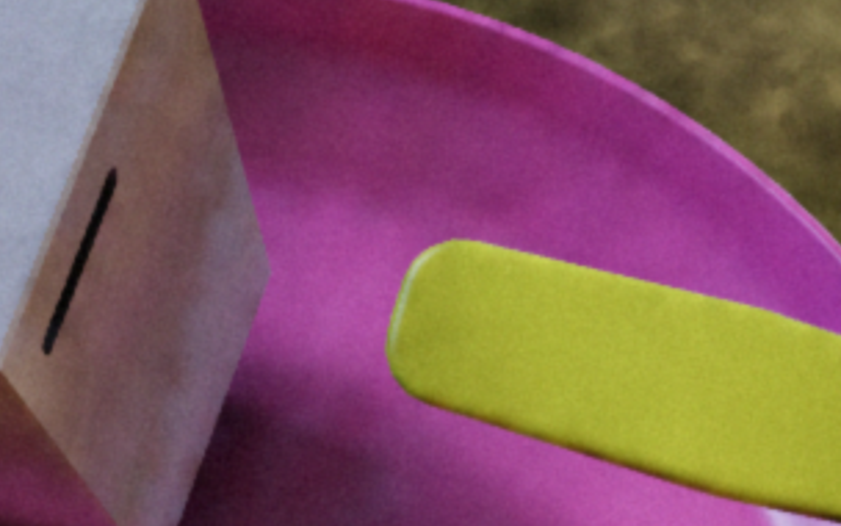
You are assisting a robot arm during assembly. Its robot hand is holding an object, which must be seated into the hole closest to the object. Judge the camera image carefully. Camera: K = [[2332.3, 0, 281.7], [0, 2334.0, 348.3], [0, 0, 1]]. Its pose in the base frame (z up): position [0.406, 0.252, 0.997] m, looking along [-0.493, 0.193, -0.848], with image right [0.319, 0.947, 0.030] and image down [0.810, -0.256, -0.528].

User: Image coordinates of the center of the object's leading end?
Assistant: (394,306)
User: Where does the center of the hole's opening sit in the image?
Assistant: (80,260)
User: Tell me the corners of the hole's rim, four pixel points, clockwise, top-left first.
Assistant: (112,162), (119,177), (48,359), (40,347)
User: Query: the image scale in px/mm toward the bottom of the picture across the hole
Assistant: 12.2
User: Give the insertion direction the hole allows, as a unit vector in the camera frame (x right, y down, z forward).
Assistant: [-0.94, -0.31, 0.16]
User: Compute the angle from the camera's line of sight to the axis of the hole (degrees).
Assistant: 76°
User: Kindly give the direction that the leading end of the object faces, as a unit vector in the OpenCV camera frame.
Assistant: [-0.95, -0.28, 0.16]
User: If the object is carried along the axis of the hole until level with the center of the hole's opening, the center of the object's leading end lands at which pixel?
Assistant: (115,216)
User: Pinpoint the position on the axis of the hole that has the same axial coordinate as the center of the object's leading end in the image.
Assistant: (369,354)
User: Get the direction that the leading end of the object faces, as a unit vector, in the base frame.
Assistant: [-0.61, -0.79, -0.02]
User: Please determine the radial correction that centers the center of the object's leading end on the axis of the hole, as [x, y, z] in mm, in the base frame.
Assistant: [5.7, -4.5, 3.3]
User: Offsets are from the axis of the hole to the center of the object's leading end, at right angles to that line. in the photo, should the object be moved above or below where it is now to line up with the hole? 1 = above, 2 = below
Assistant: 2
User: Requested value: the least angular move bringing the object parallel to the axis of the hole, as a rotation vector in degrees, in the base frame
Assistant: [-1, 1, -1]
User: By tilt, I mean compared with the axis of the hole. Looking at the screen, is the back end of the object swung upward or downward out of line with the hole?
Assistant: upward
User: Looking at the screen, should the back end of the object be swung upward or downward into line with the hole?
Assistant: downward
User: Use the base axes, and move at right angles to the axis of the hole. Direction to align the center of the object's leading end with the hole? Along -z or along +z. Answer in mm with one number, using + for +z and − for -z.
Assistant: 3
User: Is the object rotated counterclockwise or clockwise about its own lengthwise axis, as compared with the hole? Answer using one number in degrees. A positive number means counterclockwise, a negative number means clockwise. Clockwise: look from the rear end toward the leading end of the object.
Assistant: 2
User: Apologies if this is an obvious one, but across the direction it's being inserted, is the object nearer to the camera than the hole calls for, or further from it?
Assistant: further
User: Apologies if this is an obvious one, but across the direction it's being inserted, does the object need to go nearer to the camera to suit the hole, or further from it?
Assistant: nearer
